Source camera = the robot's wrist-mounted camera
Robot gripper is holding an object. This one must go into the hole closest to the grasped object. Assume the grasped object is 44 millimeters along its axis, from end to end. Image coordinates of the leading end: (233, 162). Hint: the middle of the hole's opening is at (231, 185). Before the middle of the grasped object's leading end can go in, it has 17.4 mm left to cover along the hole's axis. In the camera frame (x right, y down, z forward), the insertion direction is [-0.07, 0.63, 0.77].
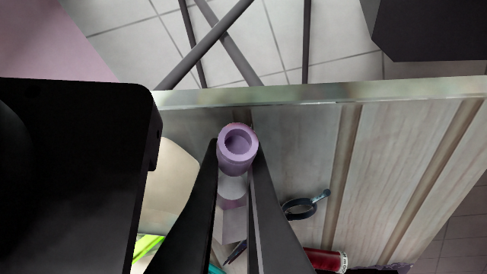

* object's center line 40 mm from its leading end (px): (237, 143)
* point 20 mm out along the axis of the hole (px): (233, 161)
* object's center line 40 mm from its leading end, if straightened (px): (238, 96)
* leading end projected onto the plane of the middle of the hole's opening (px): (231, 183)
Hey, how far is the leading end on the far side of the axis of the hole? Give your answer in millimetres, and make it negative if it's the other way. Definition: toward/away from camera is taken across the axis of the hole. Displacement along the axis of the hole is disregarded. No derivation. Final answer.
1.5
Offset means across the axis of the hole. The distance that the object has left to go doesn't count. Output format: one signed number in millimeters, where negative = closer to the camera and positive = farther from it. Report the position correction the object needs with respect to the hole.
-1.5
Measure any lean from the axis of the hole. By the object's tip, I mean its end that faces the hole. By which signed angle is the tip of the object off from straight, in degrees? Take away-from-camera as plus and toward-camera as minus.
+26°
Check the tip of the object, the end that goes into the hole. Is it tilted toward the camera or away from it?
Away from it
